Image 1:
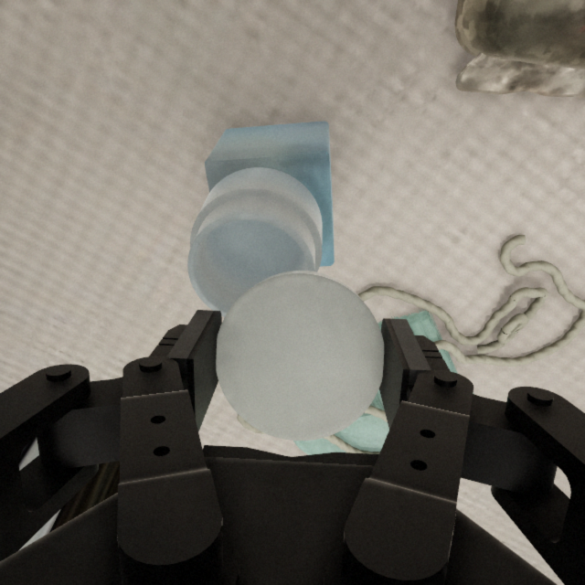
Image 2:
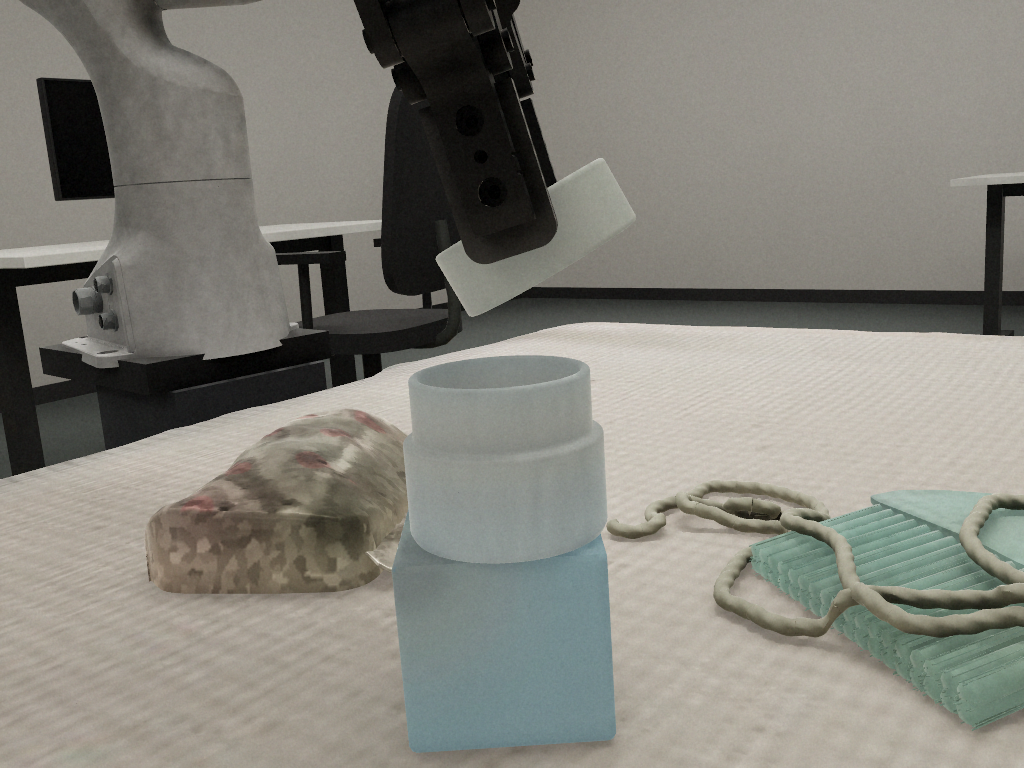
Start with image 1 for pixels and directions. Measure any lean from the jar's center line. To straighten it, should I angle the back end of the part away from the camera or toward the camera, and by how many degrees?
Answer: Away from the camera, 27 degrees
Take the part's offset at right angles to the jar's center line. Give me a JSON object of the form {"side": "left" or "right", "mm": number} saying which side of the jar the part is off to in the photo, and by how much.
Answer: {"side": "right", "mm": 20.4}
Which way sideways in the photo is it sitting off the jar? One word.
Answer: right
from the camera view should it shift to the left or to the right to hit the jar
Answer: to the left
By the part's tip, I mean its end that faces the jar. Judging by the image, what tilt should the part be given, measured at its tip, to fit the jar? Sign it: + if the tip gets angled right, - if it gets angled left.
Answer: -4°
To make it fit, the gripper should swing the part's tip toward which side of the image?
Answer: Left
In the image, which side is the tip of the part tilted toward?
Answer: Right
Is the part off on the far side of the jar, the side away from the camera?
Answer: Yes
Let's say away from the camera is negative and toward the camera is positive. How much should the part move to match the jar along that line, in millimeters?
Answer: +11.5 mm
